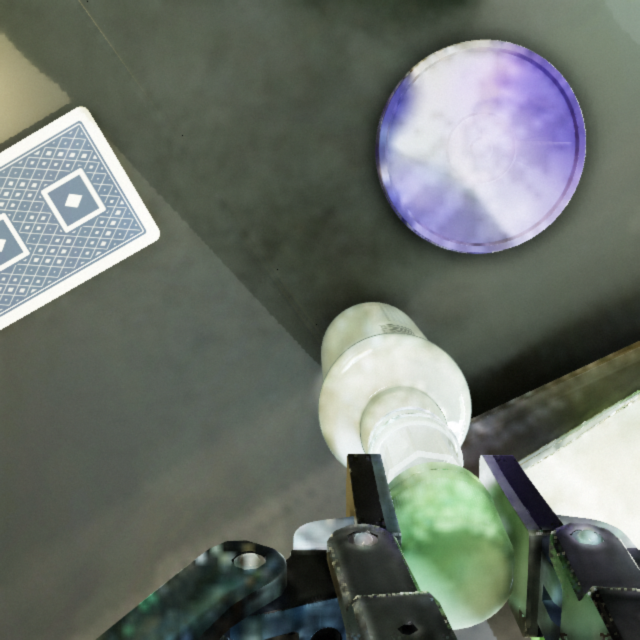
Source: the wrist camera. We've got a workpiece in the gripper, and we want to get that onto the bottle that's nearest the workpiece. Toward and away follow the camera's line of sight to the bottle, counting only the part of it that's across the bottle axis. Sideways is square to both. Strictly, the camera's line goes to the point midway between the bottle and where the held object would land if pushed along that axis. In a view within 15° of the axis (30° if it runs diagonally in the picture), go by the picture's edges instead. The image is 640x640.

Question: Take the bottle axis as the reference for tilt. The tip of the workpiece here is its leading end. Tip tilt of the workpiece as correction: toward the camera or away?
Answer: As correction, the tip should be tilted 7° away from the camera.
